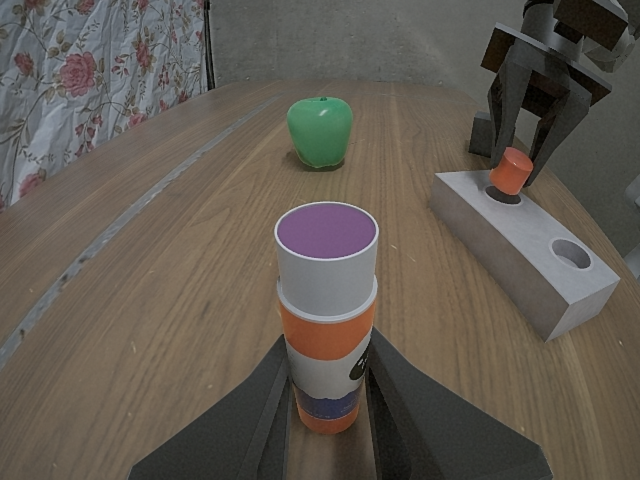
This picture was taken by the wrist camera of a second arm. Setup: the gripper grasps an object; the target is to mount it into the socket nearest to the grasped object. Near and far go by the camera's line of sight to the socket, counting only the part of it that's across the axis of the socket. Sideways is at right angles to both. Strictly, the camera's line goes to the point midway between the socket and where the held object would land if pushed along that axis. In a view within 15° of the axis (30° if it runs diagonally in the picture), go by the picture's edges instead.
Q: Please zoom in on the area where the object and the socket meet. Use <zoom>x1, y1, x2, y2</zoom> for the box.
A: <zoom>450, 140, 550, 240</zoom>
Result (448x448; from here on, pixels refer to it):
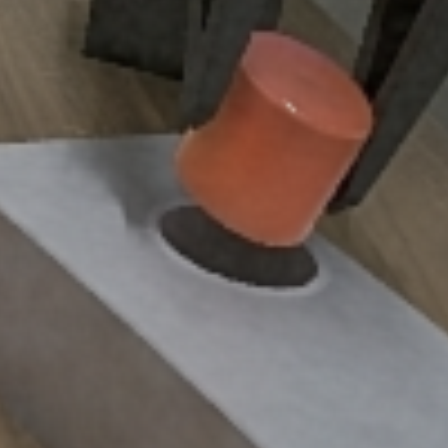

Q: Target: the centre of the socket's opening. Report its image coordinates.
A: (238, 245)

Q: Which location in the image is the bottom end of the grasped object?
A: (242, 191)

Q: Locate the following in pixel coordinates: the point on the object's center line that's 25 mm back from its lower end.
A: (308, 81)

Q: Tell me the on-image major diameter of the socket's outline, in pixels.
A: 166 px

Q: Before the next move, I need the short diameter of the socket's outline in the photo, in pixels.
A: 67 px

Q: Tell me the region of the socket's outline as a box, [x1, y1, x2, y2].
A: [158, 205, 317, 289]

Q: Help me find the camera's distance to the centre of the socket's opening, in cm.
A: 26.9 cm

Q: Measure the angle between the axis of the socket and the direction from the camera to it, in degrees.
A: 67°

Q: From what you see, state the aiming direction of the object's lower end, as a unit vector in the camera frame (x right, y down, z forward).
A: [-0.10, 0.61, 0.78]

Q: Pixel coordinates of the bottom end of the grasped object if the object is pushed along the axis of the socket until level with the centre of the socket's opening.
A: (229, 241)

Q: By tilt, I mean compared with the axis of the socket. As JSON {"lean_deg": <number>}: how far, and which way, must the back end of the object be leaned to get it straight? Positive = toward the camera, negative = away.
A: {"lean_deg": -9}

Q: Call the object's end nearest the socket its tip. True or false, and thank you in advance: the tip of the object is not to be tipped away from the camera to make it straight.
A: True

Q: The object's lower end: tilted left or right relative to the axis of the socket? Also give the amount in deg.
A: Left, 15°

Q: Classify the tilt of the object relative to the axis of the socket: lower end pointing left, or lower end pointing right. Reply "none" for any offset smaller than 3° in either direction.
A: Left
